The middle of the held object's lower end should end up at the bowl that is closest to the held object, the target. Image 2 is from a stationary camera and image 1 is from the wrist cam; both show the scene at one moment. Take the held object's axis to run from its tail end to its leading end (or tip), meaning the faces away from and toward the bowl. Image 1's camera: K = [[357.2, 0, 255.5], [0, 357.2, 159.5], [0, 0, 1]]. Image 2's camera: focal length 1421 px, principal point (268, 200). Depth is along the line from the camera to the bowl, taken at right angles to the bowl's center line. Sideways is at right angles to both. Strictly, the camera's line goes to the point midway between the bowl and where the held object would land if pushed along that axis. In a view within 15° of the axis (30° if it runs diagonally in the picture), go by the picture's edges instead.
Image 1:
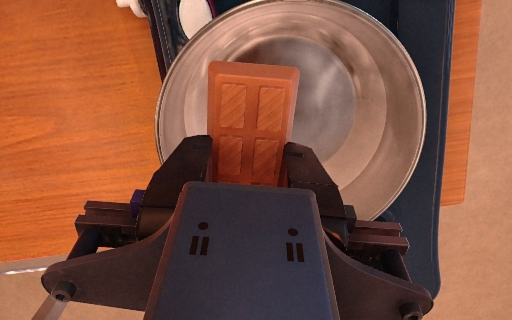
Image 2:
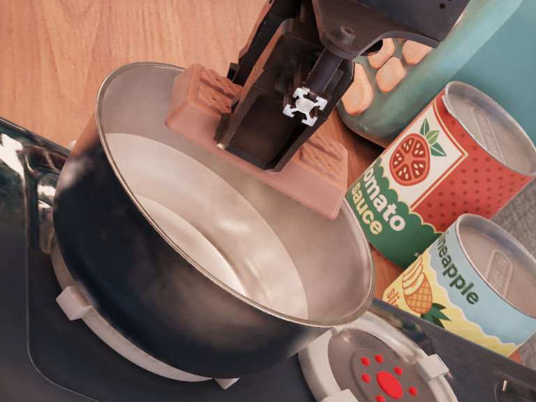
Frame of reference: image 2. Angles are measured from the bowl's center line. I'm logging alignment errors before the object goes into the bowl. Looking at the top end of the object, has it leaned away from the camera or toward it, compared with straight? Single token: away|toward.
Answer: toward

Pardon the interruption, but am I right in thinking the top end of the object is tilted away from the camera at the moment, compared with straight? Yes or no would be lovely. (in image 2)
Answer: No

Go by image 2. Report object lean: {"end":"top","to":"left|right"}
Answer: {"end":"top","to":"left"}

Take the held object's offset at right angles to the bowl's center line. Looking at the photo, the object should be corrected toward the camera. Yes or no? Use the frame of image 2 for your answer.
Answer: Yes

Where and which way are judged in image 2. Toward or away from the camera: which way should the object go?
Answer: Toward the camera
